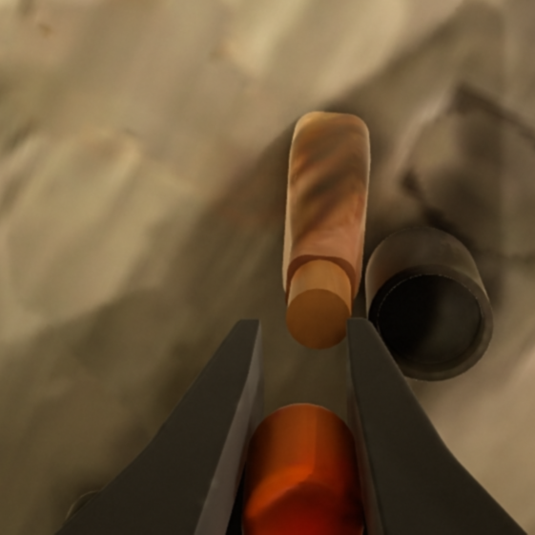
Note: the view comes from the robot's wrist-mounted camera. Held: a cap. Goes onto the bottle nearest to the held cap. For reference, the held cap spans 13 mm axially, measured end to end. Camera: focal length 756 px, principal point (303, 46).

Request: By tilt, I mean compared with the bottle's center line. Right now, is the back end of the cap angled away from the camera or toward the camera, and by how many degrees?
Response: Toward the camera, 7 degrees

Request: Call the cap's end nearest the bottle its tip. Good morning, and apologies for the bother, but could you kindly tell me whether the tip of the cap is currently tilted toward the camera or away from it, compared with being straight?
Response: Away

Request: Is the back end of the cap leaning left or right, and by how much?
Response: Right, 3°

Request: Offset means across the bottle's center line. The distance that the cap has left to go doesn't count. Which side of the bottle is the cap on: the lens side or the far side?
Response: the far side

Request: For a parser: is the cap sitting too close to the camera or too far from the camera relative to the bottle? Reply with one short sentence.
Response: It is too far from the camera.

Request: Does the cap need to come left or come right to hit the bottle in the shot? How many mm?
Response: Right, 0.6 mm
